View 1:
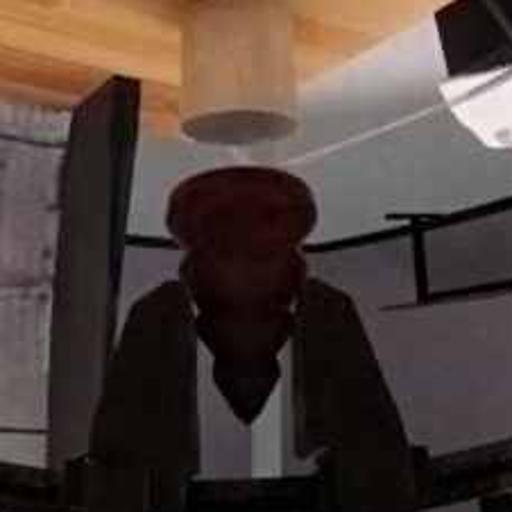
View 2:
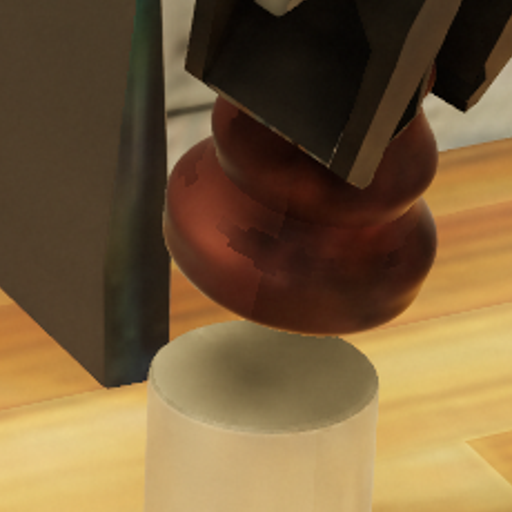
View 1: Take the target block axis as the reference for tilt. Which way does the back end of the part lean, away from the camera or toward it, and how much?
Toward the camera, 12.8 degrees.
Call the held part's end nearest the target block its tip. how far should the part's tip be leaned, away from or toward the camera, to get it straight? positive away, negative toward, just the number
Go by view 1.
-12.8°
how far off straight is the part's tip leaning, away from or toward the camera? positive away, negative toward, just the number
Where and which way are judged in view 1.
+12.8°
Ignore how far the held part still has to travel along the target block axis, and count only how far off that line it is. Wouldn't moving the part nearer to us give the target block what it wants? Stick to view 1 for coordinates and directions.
No
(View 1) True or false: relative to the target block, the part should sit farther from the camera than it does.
True
